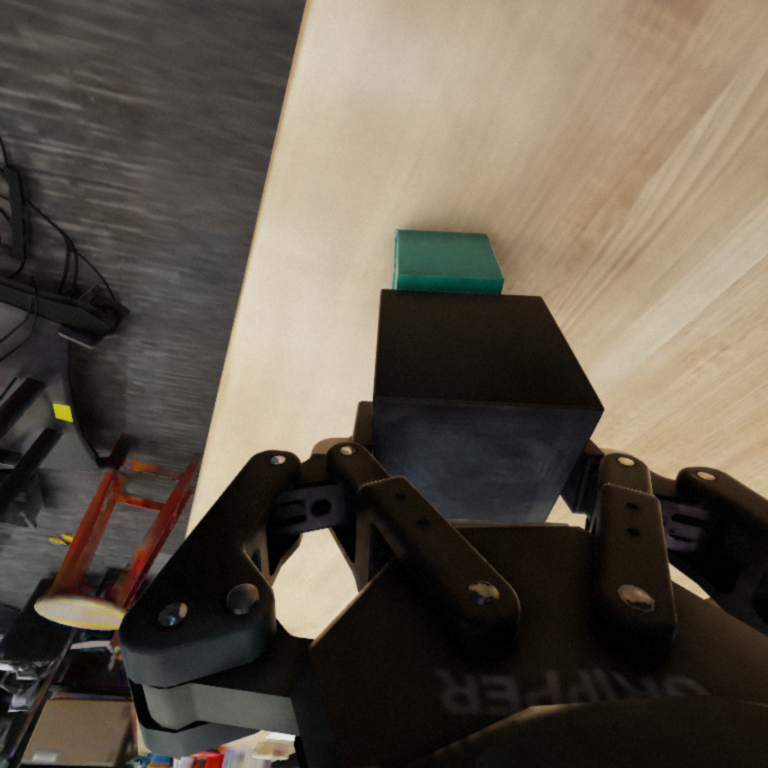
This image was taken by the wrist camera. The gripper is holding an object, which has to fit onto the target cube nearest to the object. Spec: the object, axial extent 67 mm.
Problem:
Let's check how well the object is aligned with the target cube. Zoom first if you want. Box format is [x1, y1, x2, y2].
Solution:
[260, 160, 640, 540]
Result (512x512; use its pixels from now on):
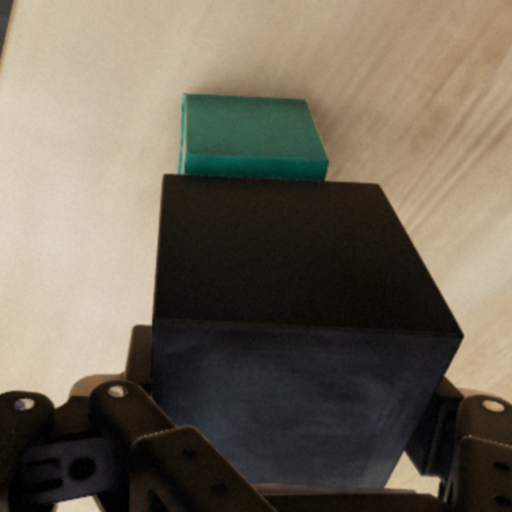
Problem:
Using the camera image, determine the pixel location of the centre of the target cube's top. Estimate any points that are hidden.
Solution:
(247, 219)
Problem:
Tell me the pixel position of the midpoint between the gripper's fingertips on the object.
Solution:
(262, 349)
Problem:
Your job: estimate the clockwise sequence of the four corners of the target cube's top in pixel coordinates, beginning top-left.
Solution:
(184, 152), (331, 159), (300, 275), (176, 270)
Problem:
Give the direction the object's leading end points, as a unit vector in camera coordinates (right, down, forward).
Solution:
[0.03, -0.64, 0.77]
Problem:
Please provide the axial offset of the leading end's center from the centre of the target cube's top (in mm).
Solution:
5.8 mm
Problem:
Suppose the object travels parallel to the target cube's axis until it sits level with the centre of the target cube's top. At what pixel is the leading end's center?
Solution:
(253, 255)
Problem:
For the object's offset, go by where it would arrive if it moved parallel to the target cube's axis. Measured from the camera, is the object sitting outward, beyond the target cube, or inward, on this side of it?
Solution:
Outward
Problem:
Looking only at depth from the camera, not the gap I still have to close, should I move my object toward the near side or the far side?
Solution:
Toward the near side.
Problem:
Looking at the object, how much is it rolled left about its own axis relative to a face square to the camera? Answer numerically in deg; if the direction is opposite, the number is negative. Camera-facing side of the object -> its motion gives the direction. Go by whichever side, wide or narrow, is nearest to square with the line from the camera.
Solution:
-15
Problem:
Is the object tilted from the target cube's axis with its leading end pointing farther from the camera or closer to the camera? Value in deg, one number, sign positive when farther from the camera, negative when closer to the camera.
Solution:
3
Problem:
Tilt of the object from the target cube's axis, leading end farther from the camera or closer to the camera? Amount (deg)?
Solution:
farther, 3°
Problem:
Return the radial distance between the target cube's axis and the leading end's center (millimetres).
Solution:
15.1 mm
